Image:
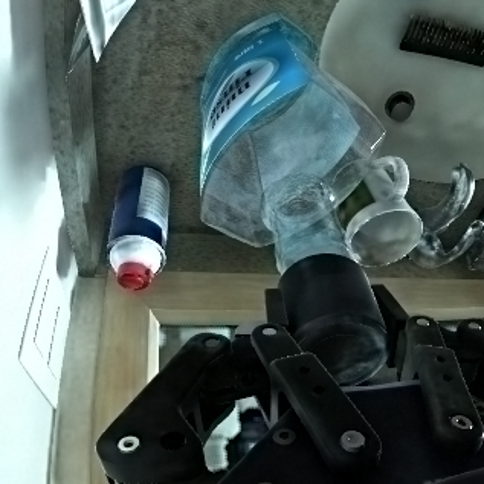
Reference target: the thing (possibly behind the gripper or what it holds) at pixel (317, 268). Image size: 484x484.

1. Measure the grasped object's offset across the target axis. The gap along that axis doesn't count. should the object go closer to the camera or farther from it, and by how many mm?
closer to the camera, 3 mm
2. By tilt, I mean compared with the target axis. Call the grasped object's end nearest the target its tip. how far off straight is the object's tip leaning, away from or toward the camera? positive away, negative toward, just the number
+19°
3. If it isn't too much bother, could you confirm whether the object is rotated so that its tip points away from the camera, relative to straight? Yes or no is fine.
Yes
